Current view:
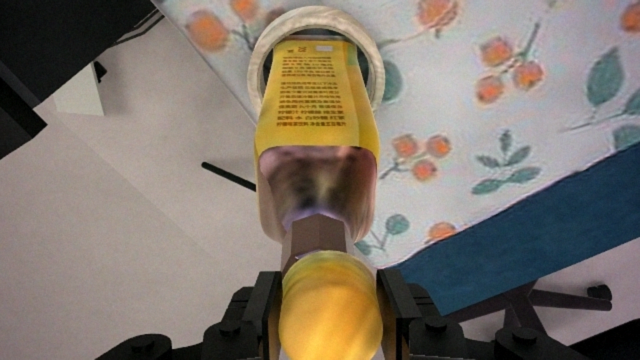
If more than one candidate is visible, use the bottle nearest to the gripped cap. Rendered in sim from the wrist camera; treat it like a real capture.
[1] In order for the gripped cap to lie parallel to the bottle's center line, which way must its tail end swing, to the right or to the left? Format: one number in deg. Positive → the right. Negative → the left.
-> 0
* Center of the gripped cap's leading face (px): (329, 294)
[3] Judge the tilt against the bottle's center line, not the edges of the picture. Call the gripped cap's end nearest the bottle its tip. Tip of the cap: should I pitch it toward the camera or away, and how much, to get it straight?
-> Toward, 16°
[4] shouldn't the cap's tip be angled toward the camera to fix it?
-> yes
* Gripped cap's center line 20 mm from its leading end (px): (330, 329)
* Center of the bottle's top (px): (318, 275)
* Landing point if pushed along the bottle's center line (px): (328, 275)
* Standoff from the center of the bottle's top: 9 mm
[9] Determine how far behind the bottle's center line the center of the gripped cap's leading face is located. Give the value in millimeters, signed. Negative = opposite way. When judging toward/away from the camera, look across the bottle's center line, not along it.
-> 0
